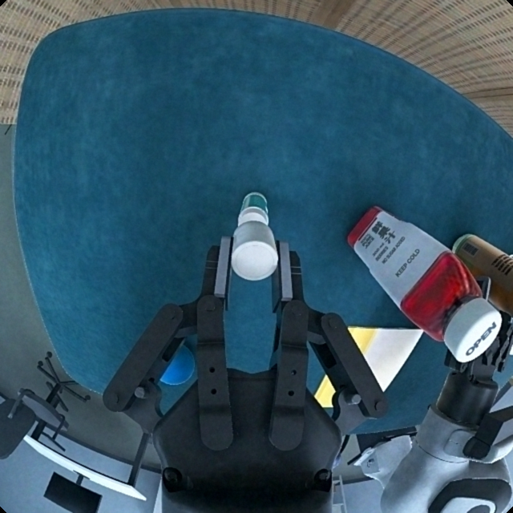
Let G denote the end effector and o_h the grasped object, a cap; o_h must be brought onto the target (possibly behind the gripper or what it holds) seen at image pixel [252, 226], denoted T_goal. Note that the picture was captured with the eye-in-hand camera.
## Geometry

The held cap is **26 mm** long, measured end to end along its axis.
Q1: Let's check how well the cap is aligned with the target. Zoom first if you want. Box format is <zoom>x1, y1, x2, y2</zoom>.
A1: <zoom>200, 180, 300, 280</zoom>
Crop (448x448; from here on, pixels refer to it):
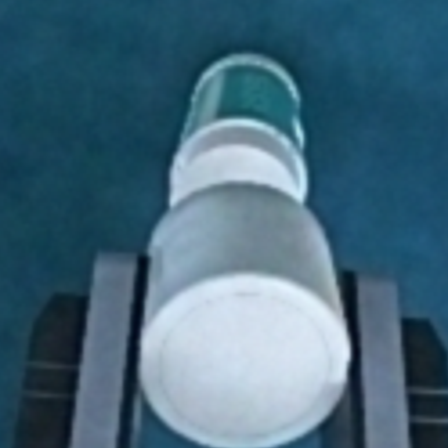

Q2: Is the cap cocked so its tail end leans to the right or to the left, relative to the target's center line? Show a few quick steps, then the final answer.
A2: Leading end at (238, 264)
20 mm back along its center line: (243, 342)
If it were straight, that would be at (232, 321)
The difference has a component of 12.4 px to the right
At about 8.27 px/mm, that's 12.4 / 8.27 = 1.5 mm
Its tail end leans asin(1.5 / 20) = 4° that way, so its leading end points to the left
Answer: Right

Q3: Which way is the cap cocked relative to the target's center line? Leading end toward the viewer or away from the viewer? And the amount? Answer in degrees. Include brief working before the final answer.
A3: If it were straight, the cap would be seen about 20° from end-on
It's seen about 28° from end-on
Its tail end leans 28 - 20 = 8° away from the viewer, so its leading end points toward the viewer
Answer: 8° toward

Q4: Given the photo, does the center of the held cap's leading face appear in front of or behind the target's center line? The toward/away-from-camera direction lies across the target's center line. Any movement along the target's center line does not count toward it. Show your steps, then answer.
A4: Leading end at (238, 264), target at (235, 208)
Gap along the axis ≈ 34.4 mm
Pushed straight on, it lands at (244, 193)
Its miss has a component of 16.5 px toward the viewer
Scale that way ≈ 5.73 px/mm
Offset = 16.5 / 5.73 = 2.9 mm
Answer: In front

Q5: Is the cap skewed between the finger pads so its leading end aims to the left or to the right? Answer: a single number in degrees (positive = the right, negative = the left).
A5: -1

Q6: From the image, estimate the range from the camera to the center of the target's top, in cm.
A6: 18.6 cm

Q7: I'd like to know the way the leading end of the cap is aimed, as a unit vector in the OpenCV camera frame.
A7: [-0.04, -0.53, 0.84]
